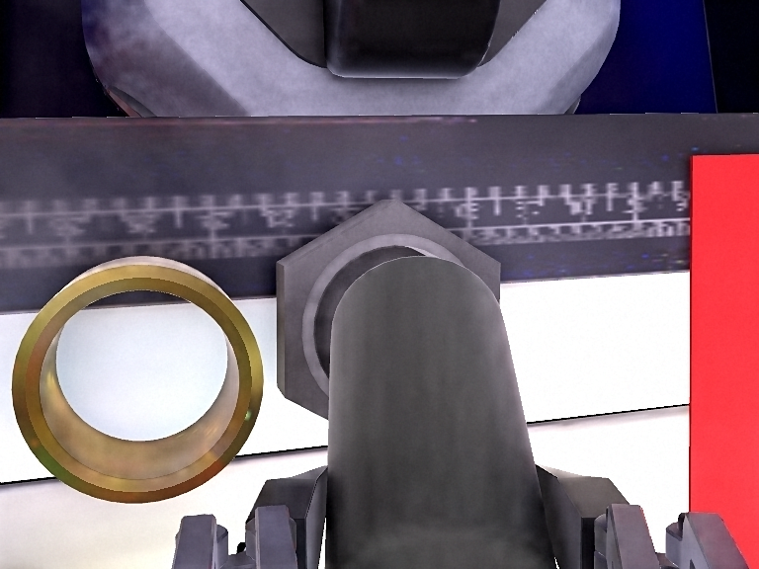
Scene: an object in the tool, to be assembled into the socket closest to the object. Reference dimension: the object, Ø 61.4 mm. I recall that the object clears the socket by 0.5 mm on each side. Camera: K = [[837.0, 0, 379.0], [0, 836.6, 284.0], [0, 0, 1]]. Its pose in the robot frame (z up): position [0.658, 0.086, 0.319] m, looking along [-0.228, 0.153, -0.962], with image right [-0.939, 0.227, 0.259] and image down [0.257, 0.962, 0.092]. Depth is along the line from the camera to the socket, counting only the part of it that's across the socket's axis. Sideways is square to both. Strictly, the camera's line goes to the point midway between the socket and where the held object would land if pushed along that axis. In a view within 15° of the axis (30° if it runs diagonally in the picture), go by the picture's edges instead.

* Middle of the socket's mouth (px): [396, 328]
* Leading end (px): [417, 331]
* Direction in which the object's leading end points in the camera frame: [-0.01, -0.45, 0.89]
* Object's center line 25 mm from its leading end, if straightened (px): [440, 342]
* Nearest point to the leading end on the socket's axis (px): [406, 334]
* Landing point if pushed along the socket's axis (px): [406, 326]
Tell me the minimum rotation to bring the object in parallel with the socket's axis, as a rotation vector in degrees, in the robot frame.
[18, -19, 0]
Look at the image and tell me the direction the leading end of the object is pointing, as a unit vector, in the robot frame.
[-0.31, -0.30, -0.90]
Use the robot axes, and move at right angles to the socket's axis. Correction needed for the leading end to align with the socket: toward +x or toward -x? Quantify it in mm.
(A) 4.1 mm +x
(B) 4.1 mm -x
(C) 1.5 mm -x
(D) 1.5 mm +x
A
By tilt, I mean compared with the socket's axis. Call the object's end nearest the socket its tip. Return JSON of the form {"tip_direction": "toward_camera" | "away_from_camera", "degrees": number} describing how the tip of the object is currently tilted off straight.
{"tip_direction": "away_from_camera", "degrees": 2.7}
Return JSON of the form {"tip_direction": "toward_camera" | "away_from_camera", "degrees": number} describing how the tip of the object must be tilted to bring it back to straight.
{"tip_direction": "toward_camera", "degrees": 2.7}
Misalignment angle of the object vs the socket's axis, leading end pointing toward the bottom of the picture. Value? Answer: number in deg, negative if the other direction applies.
-25.5
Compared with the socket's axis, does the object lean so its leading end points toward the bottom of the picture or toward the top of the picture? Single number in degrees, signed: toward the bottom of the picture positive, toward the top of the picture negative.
-25.5
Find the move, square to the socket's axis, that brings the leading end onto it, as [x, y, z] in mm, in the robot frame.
[4.1, 0.0, 0.0]
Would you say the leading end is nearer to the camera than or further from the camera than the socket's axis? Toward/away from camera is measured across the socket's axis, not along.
Further
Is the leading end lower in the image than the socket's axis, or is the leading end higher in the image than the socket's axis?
Higher
